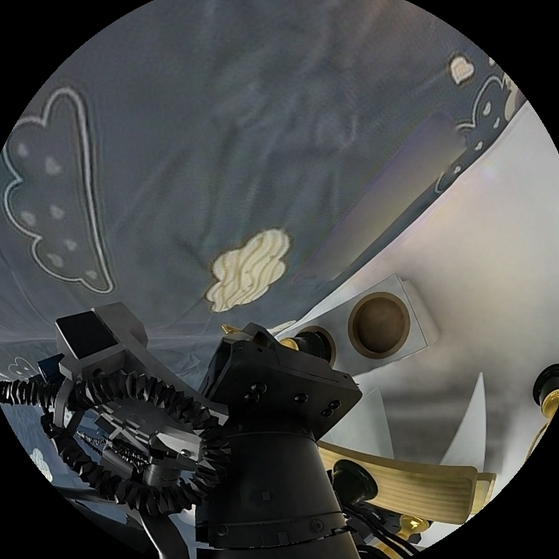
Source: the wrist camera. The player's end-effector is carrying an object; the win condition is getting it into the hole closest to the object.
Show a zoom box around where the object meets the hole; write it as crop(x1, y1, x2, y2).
crop(250, 300, 350, 400)
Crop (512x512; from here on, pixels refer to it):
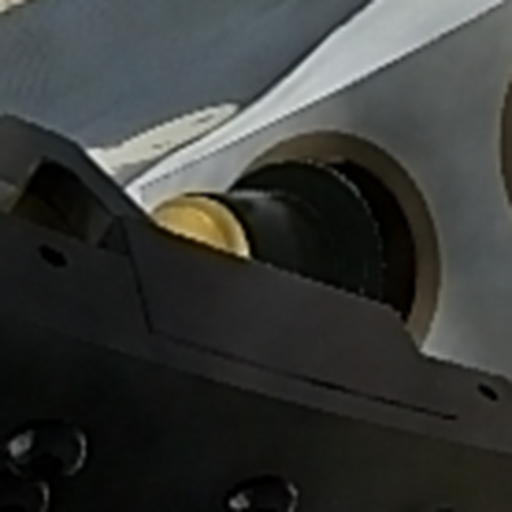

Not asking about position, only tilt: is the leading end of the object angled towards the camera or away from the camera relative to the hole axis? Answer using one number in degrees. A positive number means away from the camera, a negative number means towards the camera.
+2

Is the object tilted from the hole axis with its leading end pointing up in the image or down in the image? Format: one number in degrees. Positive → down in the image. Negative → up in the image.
-2

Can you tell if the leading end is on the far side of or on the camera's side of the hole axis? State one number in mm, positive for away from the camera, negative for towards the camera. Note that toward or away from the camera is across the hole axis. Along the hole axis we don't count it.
+4

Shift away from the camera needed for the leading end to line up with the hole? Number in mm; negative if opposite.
-4
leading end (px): (286, 270)
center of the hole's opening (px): (311, 274)
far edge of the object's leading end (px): (200, 266)
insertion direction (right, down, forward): [0.70, 0.29, 0.65]
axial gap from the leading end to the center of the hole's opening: 3 mm
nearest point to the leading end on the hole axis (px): (302, 274)
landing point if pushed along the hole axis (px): (296, 271)
